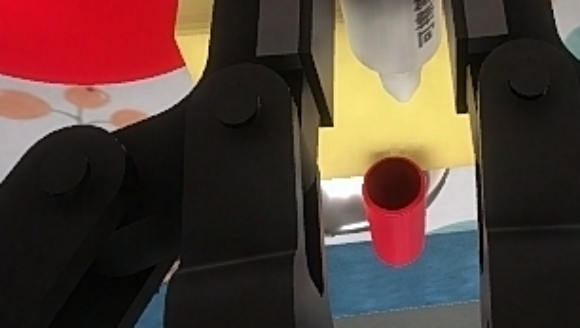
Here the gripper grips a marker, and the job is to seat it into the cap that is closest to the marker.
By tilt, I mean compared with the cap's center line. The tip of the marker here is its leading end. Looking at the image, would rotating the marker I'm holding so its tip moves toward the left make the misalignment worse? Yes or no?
No
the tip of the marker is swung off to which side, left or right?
right
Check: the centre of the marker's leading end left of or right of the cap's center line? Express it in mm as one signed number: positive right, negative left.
4
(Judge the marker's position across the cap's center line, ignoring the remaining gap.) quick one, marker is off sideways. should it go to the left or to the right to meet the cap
to the left
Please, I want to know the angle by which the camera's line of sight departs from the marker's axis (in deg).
27
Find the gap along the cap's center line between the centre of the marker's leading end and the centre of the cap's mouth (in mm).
34
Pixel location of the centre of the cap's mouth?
(393, 183)
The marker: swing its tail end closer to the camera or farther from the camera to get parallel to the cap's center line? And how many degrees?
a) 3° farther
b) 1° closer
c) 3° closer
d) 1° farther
a
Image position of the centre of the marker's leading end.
(403, 97)
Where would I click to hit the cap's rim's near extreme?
(395, 210)
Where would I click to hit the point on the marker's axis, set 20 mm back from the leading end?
(397, 50)
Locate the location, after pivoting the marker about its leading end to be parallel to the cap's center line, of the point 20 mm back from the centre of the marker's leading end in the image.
(400, 45)
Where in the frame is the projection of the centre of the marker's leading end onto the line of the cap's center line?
(387, 115)
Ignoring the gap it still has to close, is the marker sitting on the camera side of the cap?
No
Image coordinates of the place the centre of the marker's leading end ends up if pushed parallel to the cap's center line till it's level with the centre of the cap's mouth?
(407, 167)
